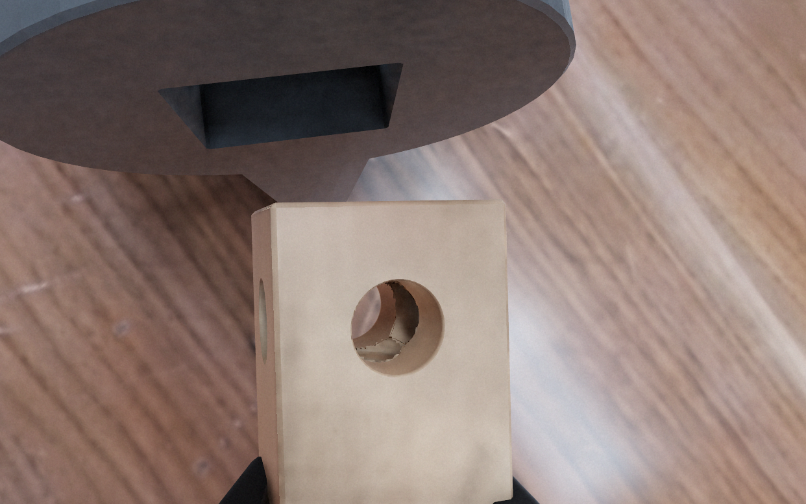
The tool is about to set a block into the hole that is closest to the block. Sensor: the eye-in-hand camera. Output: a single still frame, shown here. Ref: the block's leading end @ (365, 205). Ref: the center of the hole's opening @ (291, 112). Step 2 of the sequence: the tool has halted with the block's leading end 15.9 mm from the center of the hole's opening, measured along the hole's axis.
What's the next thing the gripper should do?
Tilt the block's rear end 6° to the right and 7° toward the viewer, pivoting on its leading end. Turn it 11° anticlockwise, as seen from its rear end. Shift the block 8.7 mm to the left and 4.2 mm away from the viewer. Then guide it straight in.
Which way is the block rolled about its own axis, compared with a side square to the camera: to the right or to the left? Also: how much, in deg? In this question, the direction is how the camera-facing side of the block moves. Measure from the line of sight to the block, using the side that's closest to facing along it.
Right, 14°
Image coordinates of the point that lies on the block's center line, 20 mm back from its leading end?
(369, 347)
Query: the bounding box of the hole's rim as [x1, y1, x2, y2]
[156, 62, 403, 149]
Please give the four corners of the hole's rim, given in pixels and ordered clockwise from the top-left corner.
(156, 89), (403, 62), (388, 128), (207, 149)
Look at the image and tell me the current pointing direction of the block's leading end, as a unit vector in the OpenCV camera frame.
[-0.03, -1.00, -0.02]
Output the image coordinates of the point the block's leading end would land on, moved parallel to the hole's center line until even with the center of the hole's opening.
(350, 96)
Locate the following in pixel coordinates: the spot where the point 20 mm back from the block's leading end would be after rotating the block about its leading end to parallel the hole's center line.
(384, 347)
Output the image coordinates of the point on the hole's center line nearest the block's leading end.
(305, 217)
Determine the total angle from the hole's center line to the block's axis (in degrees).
9°
